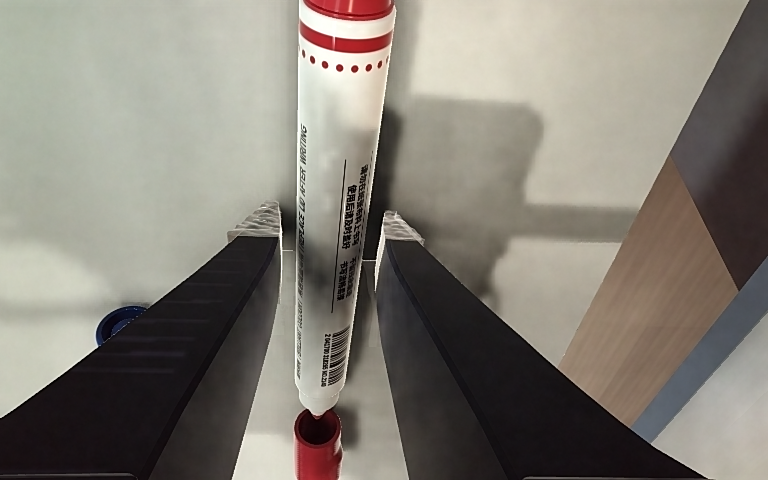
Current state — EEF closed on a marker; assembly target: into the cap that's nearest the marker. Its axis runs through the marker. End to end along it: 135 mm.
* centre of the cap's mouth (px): (317, 426)
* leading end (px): (317, 417)
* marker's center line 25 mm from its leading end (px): (320, 374)
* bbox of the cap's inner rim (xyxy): [298, 409, 336, 444]
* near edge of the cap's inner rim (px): (316, 444)
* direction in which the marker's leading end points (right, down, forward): [-0.12, 0.72, 0.68]
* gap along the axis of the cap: 1.7 mm
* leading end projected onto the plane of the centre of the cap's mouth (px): (317, 420)
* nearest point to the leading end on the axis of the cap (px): (317, 423)
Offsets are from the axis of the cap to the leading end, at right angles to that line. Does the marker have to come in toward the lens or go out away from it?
in
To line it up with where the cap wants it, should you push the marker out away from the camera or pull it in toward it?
Pull in
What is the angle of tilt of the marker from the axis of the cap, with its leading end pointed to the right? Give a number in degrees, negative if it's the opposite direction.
-1
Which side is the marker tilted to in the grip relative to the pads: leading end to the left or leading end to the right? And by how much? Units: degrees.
left, 1°
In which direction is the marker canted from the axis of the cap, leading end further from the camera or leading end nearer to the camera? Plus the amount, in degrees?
further, 1°
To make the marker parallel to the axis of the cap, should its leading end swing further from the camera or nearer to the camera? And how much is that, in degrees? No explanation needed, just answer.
nearer, 1°
